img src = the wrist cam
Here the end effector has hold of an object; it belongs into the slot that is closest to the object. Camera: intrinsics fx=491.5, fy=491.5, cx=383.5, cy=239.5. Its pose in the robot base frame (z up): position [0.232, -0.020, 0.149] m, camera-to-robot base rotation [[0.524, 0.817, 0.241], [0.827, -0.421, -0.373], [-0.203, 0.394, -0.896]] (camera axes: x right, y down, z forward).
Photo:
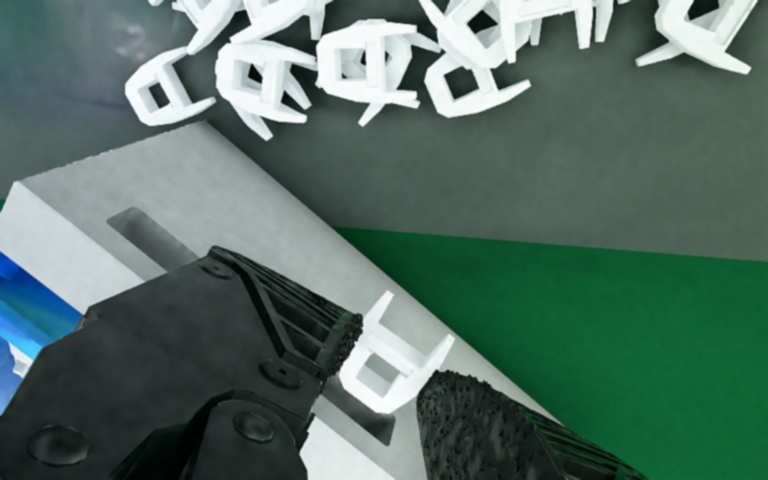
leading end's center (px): (363,394)
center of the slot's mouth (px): (355,402)
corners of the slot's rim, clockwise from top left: (324,359), (396,417), (388,448), (310,386)
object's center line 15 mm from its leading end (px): (389,358)
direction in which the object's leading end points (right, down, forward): [-0.47, 0.77, 0.43]
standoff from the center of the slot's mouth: 4.3 mm
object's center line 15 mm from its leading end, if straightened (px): (398,364)
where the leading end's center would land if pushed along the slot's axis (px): (354,402)
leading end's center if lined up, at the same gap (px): (365,394)
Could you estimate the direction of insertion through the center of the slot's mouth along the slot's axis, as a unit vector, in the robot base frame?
[0.31, -0.95, 0.00]
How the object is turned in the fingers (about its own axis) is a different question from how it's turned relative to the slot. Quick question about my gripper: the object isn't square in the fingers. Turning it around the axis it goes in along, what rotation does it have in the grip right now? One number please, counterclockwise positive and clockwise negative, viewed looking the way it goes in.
-10.7°
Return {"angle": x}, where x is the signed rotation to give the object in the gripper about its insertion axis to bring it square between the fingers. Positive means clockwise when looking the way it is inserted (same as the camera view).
{"angle": -10.7}
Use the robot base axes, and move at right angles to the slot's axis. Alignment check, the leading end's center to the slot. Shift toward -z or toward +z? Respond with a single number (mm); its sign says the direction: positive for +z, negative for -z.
-0.3
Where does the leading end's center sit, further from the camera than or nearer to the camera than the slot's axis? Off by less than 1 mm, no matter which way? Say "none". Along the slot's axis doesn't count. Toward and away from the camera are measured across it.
none
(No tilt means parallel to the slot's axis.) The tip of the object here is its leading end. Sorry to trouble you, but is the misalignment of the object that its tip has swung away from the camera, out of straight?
Yes
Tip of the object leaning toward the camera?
No
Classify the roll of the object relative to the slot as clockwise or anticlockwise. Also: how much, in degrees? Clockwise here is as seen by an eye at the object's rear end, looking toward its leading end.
9.4° clockwise
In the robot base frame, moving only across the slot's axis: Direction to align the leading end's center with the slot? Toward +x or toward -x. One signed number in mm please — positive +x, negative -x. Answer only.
+0.4
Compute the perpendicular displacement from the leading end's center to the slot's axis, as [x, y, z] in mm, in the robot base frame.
[0.4, 0.1, -0.3]
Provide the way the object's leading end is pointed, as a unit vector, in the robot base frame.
[0.49, -0.87, 0.01]
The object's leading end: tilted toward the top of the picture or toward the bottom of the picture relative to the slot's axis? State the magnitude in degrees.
10.6° down
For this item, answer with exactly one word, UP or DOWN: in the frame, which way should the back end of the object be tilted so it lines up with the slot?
DOWN
